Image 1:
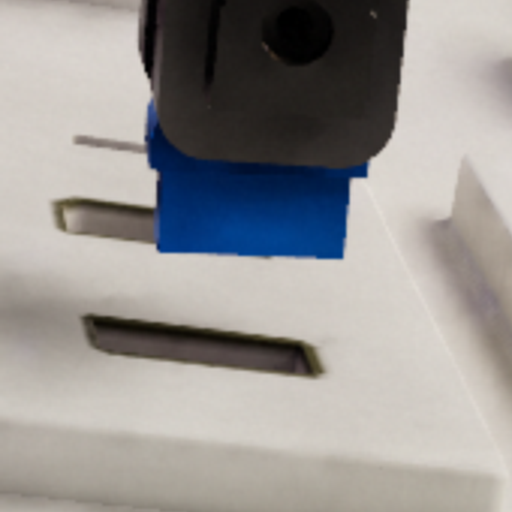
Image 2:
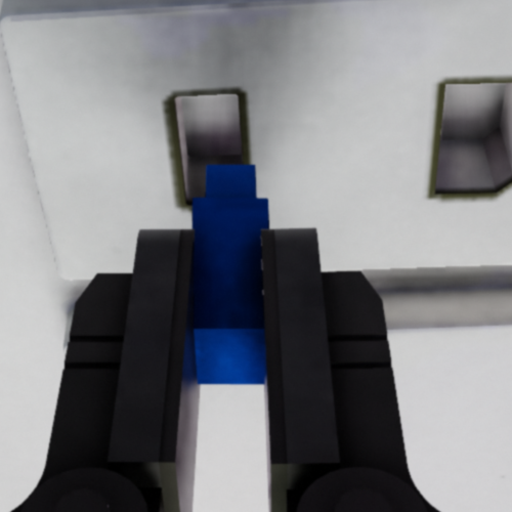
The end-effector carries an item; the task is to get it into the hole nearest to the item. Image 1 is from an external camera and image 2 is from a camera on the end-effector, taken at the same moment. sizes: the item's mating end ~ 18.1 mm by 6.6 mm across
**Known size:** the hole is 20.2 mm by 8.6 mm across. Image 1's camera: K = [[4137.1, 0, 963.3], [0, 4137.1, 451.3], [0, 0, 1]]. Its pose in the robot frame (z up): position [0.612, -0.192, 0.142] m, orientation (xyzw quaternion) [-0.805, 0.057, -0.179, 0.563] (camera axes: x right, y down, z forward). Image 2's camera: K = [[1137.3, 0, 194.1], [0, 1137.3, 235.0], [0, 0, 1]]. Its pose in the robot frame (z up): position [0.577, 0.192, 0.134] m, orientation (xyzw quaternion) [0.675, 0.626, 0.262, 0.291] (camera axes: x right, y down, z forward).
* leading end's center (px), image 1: [248, 245]
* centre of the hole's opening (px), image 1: [203, 346]
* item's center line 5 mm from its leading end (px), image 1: [252, 196]
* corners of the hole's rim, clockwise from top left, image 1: [92, 318], [300, 343], [314, 373], [101, 348]
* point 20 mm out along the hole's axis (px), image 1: [238, 148]
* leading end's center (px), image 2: [233, 216]
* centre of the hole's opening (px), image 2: [211, 152]
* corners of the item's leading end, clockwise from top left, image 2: [205, 164], [255, 162], [259, 265], [213, 266]
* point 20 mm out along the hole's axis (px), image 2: [210, 258]
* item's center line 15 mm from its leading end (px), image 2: [233, 293]
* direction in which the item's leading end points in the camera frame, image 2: [0.02, -0.65, 0.76]
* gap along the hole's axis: 10 mm
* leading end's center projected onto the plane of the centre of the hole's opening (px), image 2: [232, 168]
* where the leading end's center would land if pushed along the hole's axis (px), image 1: [231, 340]

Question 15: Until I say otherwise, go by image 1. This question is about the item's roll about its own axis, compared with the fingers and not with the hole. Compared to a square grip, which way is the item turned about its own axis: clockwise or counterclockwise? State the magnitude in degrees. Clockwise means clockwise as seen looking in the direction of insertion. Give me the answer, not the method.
1° counterclockwise

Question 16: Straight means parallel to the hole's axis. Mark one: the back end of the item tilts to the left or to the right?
left

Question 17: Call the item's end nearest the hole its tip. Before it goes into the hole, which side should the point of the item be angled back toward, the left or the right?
It should be angled back toward the left.

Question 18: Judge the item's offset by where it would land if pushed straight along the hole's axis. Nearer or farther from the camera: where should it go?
nearer

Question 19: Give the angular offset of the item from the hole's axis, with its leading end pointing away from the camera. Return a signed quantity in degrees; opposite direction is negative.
1

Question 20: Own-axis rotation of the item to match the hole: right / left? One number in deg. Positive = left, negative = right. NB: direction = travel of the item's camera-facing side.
-1
